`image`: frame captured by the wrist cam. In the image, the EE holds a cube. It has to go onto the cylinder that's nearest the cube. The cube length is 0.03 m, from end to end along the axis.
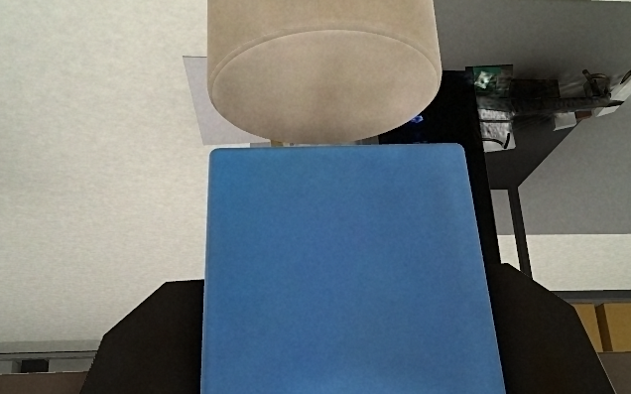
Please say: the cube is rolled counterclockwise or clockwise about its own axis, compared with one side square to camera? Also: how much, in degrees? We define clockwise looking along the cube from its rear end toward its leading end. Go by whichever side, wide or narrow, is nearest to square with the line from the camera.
4° clockwise
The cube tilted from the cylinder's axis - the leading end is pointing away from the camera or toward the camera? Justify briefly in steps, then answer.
If it were straight, the cube would be seen about 69° from end-on
It's seen about 61° from end-on
Its rear end leans 69 - 61 = 8° toward the camera, so its leading end points away from the camera
Answer: away
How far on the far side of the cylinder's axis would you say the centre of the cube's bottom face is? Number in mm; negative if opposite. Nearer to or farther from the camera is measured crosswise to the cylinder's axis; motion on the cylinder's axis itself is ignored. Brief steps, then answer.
Leading end at [331, 208], cylinder at [325, 96]
Gap along the axis ≈ 14.5 mm
Pushed straight on, it lands at [325, 103]
Its miss has a component of 6.8 px away from the camera
Scale that way ≈ 3.86 px/mm
Offset = 6.8 / 3.86 = 1.8 mm
Answer: 1.8
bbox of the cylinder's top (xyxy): [207, 29, 442, 147]
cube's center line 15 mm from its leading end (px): [338, 326]
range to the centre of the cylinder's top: 9.4 cm
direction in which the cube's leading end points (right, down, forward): [-0.04, -0.87, 0.50]
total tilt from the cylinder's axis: 8°
